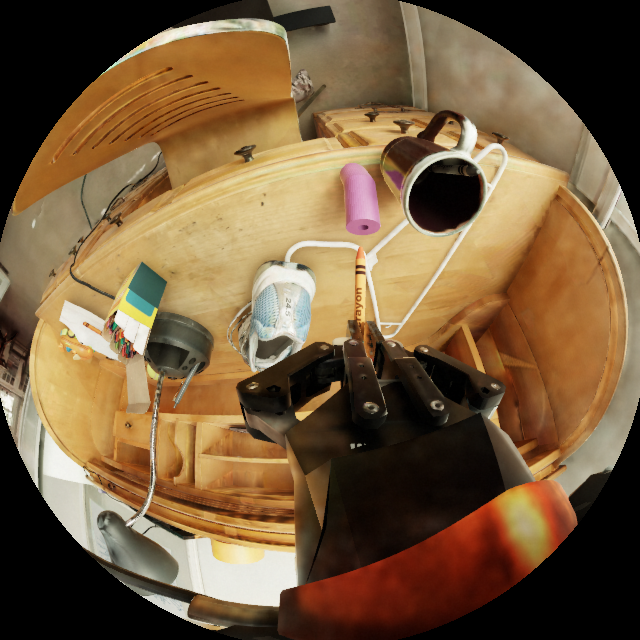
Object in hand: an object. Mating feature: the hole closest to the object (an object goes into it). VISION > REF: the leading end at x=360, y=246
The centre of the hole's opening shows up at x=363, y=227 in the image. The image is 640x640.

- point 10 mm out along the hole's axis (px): x=364, y=238
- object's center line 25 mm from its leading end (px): x=360, y=276
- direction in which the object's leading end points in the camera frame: [0.04, -1.00, 0.02]
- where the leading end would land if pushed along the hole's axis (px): x=359, y=227
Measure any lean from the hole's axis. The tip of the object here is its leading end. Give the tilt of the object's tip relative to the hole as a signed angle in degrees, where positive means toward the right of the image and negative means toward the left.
+3.0°
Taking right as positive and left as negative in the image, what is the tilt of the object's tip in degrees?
3.0°
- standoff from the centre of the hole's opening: 17.9 mm
